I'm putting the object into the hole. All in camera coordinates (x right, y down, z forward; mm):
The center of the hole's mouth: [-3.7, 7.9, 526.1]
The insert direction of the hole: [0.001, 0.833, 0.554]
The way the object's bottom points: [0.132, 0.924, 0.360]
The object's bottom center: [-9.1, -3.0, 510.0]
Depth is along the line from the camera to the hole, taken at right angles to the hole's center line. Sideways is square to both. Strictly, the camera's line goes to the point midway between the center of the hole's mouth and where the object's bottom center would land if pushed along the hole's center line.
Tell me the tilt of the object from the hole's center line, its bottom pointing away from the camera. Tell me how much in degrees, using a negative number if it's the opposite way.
-12

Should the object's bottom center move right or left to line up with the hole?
right

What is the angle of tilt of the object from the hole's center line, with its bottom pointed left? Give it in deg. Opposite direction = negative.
-7

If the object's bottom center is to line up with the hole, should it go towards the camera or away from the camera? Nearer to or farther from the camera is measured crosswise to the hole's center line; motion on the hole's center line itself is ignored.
away
